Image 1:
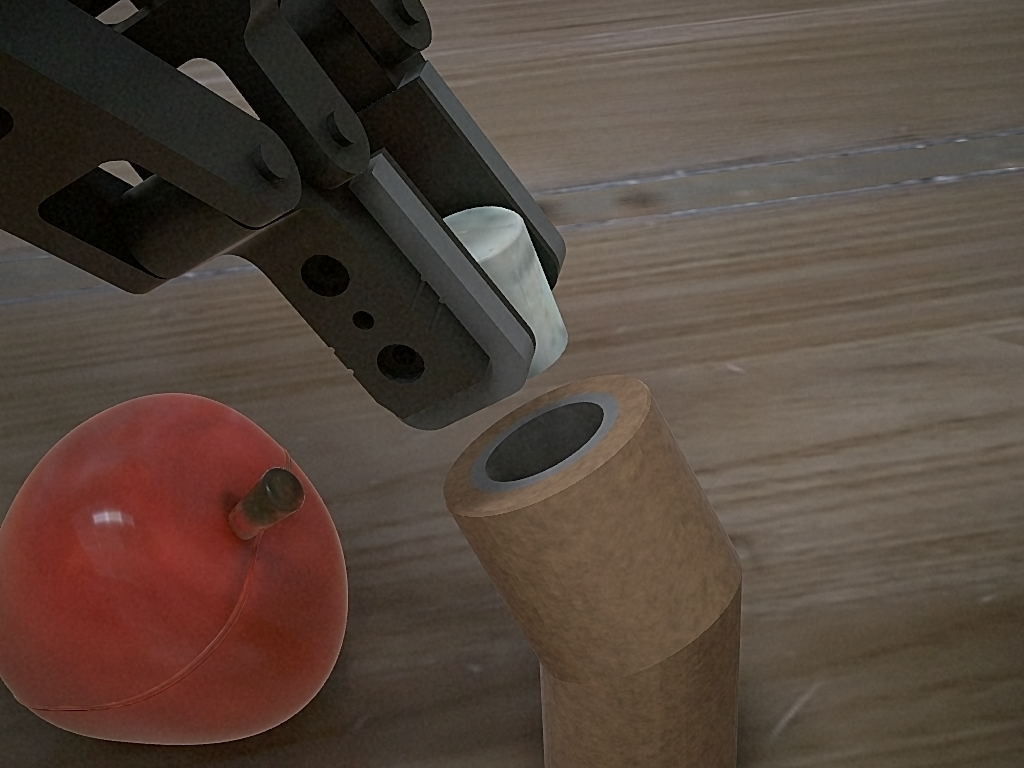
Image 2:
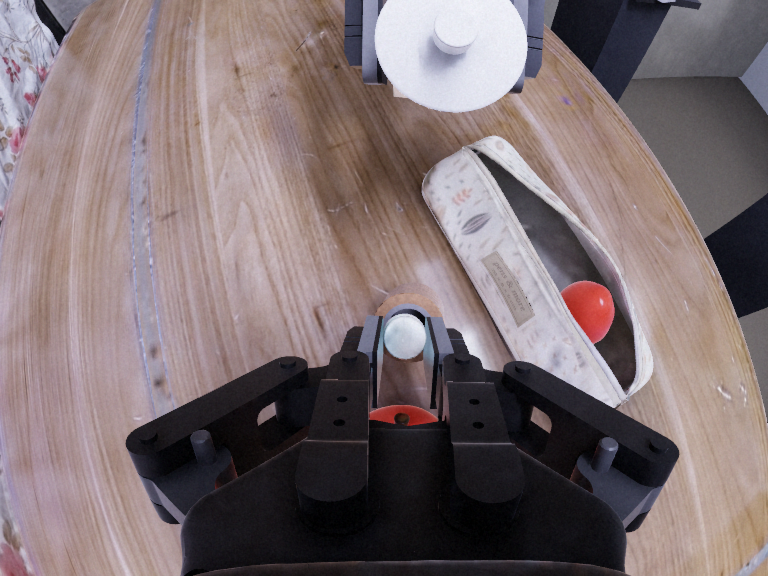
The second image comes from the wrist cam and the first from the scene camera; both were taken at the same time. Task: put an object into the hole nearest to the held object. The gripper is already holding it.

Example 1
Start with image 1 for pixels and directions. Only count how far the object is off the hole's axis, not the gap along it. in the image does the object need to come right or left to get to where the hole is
left
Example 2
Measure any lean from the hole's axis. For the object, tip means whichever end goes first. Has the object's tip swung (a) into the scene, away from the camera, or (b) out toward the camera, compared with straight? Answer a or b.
a
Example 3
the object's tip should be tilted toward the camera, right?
yes
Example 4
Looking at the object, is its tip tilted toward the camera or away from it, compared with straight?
away
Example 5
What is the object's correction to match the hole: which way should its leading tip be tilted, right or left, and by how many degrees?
Right, 9 degrees
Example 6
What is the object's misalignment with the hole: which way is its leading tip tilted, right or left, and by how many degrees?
Left, 9 degrees
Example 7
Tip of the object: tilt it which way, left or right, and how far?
9° to the right
